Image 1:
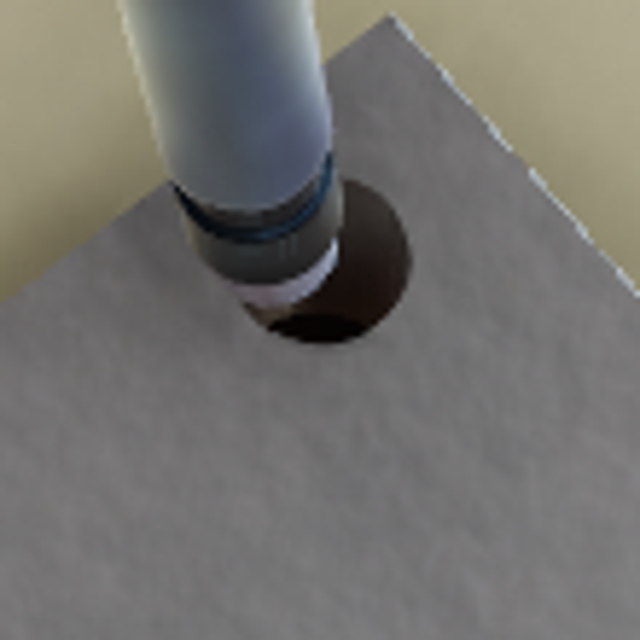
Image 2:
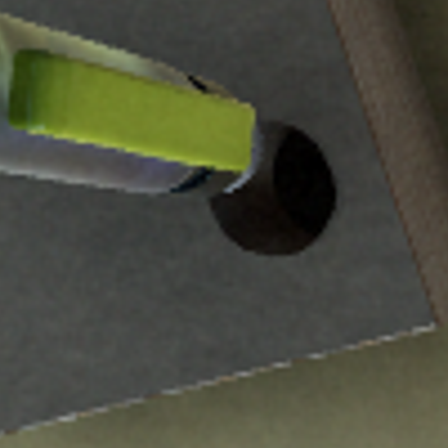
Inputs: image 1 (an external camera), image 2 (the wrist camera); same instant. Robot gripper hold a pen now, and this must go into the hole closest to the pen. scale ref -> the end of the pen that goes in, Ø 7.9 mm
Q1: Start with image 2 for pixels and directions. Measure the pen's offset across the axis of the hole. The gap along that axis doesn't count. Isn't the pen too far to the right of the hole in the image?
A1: No

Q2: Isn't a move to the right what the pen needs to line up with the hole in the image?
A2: Yes

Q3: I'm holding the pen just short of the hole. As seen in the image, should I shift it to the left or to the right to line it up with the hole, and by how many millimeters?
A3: To the right, 1.3 mm

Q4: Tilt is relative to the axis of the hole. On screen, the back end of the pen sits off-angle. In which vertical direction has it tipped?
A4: Up

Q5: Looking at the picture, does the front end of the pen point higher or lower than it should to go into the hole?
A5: lower

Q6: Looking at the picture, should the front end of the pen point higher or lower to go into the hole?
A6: higher

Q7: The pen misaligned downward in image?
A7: No

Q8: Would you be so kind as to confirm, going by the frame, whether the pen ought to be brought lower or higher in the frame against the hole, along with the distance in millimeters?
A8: Lower, 3.2 mm

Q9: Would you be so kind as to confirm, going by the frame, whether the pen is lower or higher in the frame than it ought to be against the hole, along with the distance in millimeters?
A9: Higher, 3.2 mm
